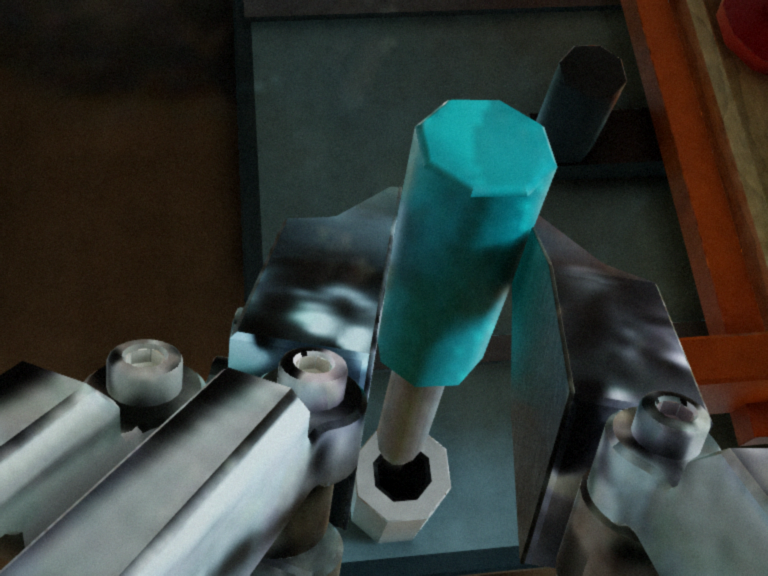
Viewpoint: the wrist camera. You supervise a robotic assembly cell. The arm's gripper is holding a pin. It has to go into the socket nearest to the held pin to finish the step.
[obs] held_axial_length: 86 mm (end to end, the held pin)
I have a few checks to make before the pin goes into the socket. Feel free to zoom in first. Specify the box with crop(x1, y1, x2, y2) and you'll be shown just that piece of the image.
crop(280, 360, 470, 550)
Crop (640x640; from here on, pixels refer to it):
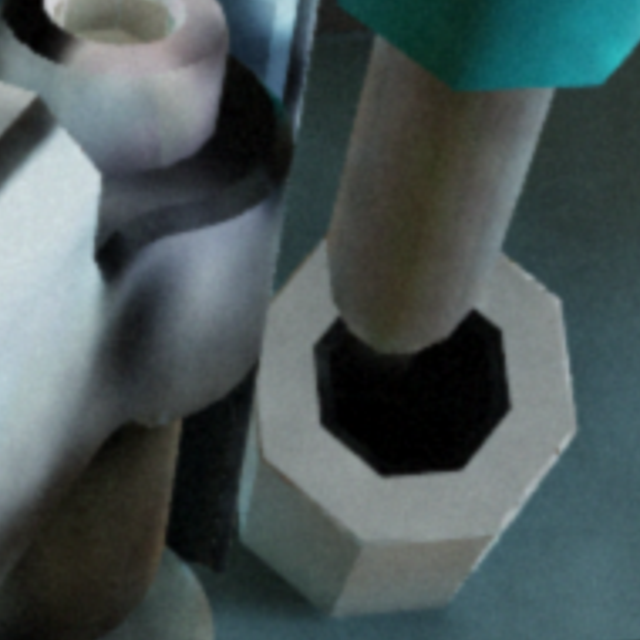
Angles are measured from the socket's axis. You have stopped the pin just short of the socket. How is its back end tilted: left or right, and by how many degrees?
Right, 3.2°
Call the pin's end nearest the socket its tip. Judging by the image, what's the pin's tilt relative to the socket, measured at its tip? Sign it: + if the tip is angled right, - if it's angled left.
-3.2°
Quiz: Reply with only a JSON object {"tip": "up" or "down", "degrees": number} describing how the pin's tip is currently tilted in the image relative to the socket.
{"tip": "down", "degrees": 13.4}
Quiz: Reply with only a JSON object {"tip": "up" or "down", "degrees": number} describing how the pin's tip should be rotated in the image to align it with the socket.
{"tip": "up", "degrees": 13.4}
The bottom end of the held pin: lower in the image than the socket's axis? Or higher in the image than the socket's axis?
Lower
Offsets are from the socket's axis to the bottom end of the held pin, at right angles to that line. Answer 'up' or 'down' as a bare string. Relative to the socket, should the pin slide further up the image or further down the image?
up
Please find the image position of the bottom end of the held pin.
[391, 315]
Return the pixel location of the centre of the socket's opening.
[411, 377]
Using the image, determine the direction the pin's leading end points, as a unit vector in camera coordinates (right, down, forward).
[-0.12, 0.60, 0.79]
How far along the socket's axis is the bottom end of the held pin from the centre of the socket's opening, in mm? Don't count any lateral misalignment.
Hard to tell from nearly end-on: probably 20 to 41 mm. A side view would settle it.
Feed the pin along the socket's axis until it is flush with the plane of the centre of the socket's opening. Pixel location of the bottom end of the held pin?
[359, 406]
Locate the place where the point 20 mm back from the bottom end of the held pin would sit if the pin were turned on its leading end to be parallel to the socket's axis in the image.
[421, 230]
